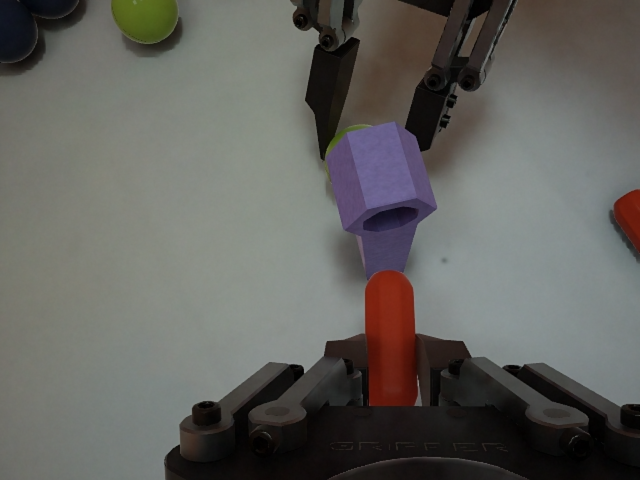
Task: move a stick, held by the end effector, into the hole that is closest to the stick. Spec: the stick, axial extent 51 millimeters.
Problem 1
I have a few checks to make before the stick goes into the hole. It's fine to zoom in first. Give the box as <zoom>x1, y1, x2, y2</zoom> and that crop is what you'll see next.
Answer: <zoom>210, 170, 520, 480</zoom>
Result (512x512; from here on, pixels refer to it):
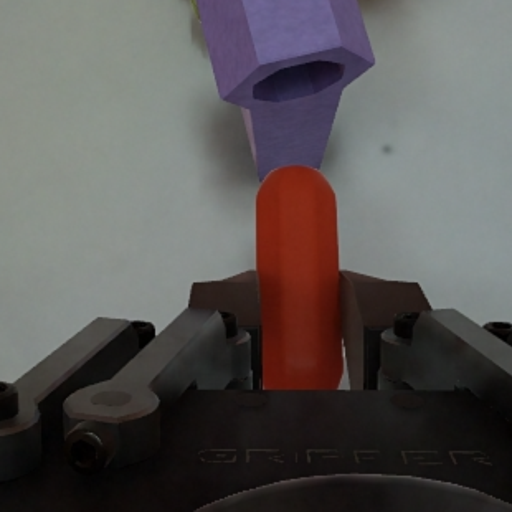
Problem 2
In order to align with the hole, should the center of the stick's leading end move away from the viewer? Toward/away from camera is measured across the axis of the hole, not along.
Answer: no
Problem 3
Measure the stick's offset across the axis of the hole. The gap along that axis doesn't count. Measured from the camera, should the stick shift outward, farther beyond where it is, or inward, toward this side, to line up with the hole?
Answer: Inward
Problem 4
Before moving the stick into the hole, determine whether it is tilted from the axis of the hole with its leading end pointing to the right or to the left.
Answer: right
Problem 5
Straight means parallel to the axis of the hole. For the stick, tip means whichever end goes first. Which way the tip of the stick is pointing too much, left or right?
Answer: It points too much to the right.
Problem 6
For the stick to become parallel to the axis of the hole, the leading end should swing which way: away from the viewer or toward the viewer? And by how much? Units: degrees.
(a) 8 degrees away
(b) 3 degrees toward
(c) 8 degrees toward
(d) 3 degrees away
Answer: c
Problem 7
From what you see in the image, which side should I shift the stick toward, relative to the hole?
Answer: The right
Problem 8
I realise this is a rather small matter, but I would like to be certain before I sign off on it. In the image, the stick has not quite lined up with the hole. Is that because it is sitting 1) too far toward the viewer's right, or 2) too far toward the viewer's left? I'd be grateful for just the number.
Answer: 2
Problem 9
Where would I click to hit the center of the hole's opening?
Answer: [298, 82]
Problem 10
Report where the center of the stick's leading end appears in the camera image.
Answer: [294, 175]
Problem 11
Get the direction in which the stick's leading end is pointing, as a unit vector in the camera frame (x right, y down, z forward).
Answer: [0.02, -0.90, 0.44]
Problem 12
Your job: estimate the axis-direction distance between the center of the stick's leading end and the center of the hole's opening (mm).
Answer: 16.7 mm
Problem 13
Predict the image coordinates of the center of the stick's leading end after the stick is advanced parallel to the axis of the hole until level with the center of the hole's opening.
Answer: [276, 107]
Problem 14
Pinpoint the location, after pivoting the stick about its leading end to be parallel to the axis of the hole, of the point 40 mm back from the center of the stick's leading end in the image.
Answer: [341, 351]
